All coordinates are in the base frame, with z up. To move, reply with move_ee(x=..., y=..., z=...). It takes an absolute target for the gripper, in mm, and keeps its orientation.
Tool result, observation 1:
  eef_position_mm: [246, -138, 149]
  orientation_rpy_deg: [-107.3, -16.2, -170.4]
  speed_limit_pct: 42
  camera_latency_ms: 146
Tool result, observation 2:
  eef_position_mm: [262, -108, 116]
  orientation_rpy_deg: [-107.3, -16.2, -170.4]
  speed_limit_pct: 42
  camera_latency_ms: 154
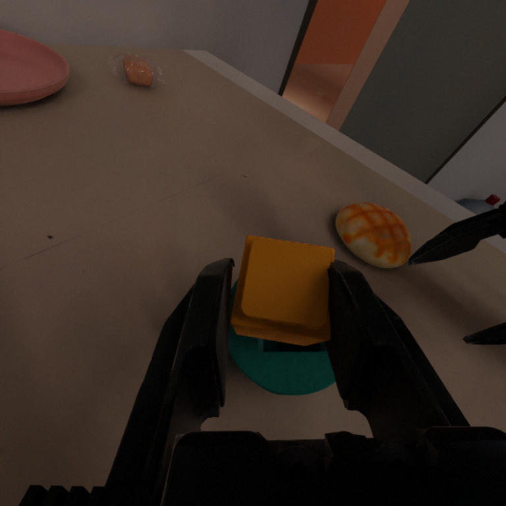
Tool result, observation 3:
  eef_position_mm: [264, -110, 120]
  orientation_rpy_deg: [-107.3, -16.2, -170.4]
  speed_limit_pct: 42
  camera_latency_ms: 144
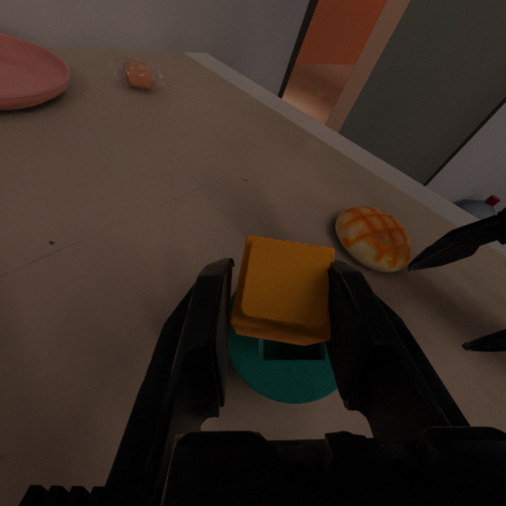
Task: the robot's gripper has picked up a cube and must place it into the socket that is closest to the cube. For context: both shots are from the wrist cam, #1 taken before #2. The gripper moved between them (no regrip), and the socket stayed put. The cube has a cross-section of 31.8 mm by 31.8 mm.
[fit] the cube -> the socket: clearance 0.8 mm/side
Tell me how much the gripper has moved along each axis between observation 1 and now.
[18, 28, -29]
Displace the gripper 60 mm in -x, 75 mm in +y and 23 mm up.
move_ee(x=204, y=-35, z=143)
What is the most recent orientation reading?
[-107.3, -16.2, -170.4]
